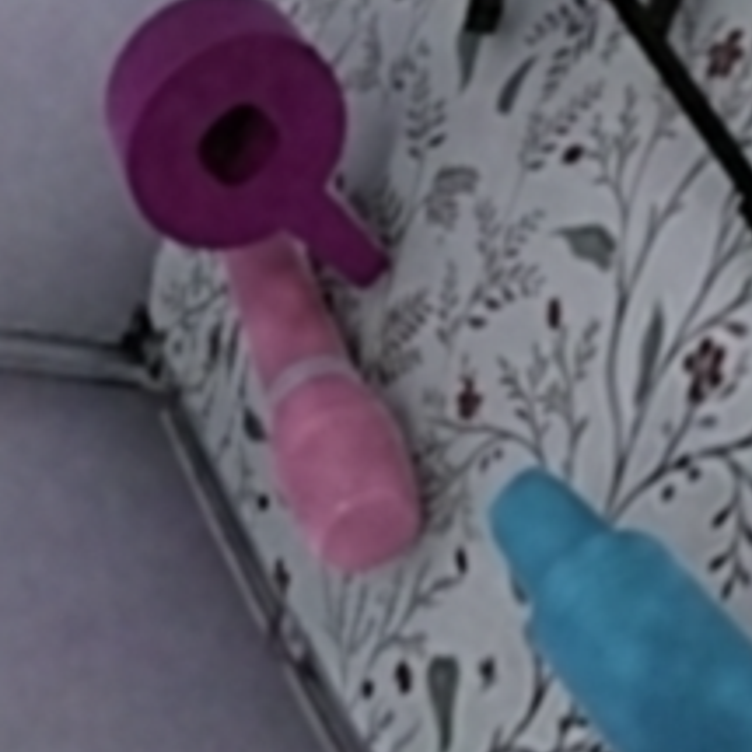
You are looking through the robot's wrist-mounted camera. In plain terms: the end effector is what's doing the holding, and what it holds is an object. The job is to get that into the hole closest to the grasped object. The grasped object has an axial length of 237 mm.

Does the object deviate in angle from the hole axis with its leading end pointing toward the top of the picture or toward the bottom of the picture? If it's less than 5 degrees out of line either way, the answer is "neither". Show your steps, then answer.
Leading end at (522, 500)
50 mm back along its center line: (639, 642)
If it were straight, that would be at (646, 660)
The difference has a component of 17.2 px toward the top of the picture
At about 2.89 px/mm, that's 17.2 / 2.89 = 6.0 mm
Its back end leans asin(6.0 / 50) = 7° that way, so its leading end points toward the bottom of the picture
Answer: down
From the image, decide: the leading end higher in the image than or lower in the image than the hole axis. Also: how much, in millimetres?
higher, 4.3 mm
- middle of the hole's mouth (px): (239, 145)
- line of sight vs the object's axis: 42 degrees
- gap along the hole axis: 201.8 mm
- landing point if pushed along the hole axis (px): (256, 121)
